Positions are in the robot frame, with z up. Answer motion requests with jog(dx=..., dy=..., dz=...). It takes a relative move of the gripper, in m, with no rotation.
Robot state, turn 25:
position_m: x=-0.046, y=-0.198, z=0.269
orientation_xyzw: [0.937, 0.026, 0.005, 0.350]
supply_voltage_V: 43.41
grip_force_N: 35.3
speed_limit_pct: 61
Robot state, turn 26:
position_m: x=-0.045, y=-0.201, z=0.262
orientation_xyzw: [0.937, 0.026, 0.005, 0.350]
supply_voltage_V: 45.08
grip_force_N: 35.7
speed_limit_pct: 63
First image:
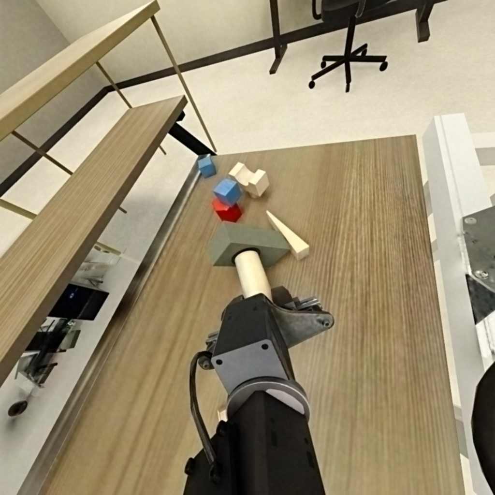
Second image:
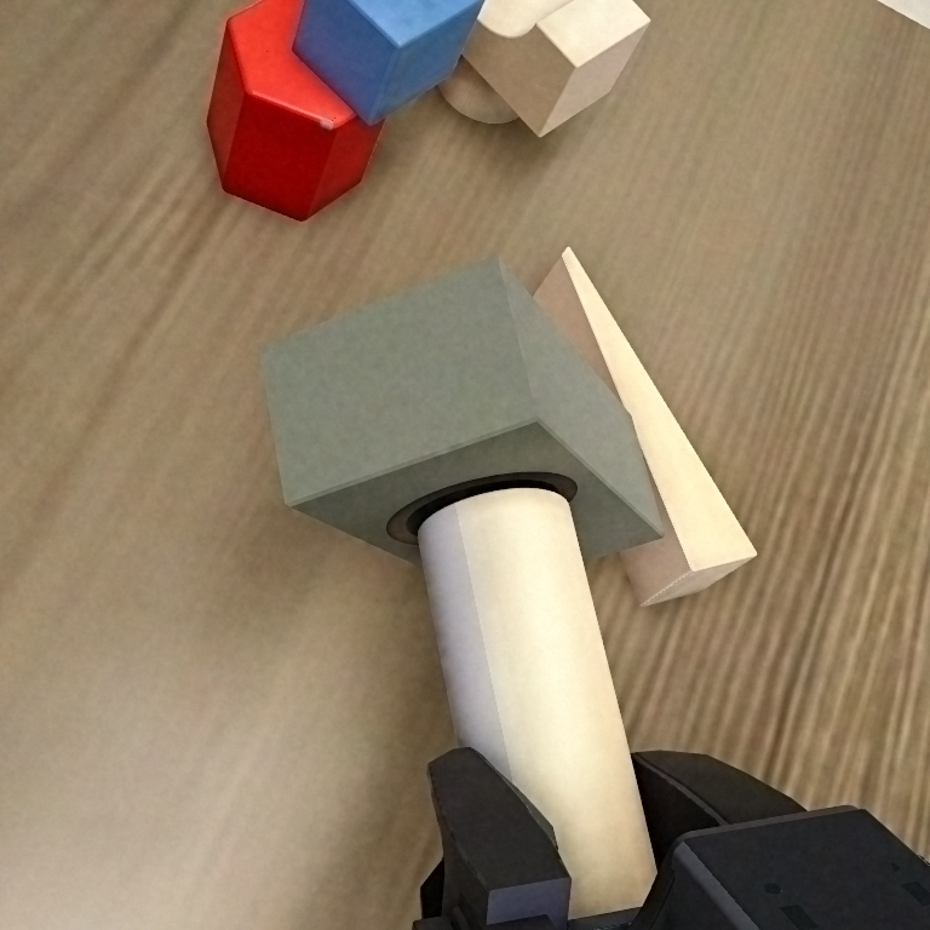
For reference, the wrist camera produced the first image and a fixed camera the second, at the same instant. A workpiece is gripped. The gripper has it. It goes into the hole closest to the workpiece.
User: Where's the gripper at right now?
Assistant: x=-0.045, y=-0.201, z=0.262
